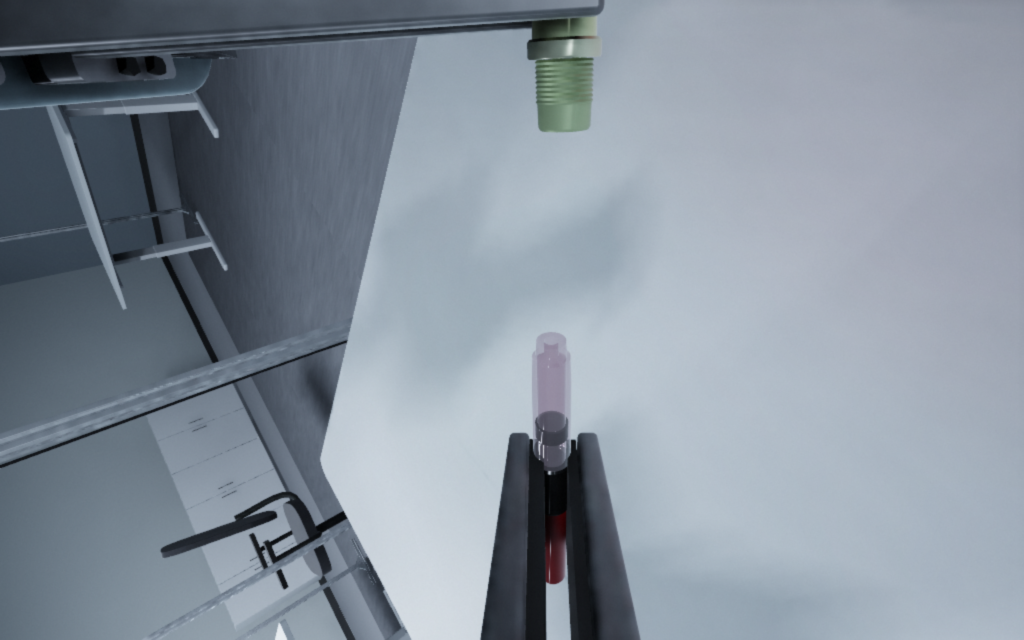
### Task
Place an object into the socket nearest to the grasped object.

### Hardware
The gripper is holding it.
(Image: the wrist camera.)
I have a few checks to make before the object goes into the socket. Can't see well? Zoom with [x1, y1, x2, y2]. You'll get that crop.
[270, 40, 820, 590]
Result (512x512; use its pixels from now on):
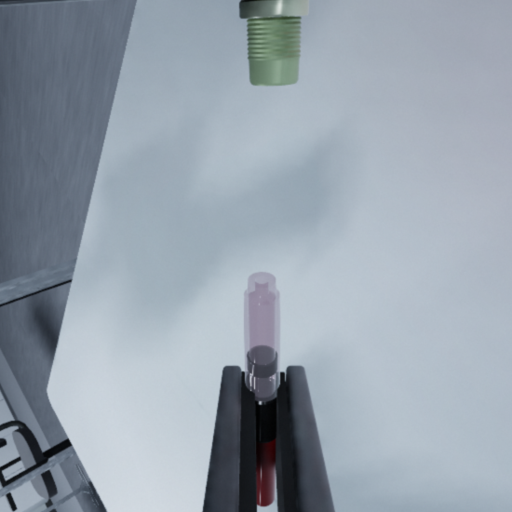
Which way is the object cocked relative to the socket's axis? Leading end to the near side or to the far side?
Near side
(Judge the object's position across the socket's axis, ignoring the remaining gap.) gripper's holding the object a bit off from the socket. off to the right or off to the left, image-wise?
to the left
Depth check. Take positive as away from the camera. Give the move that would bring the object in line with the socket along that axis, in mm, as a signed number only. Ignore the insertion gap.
+7
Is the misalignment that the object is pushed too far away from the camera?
No
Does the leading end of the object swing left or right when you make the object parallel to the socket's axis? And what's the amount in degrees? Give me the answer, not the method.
0 degrees
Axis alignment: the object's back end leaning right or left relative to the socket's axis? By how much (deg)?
0 degrees
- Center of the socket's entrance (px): (274,83)
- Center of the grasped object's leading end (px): (261,279)
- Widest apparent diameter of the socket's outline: 41 px
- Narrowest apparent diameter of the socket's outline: 5 px
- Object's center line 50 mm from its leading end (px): (262,446)
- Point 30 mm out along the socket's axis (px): (274,242)
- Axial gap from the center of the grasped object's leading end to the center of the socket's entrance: 35 mm
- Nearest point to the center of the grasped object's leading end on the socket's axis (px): (274,264)
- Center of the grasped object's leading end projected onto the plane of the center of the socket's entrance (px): (259,88)
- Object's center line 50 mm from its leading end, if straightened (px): (264,466)
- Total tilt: 7 degrees
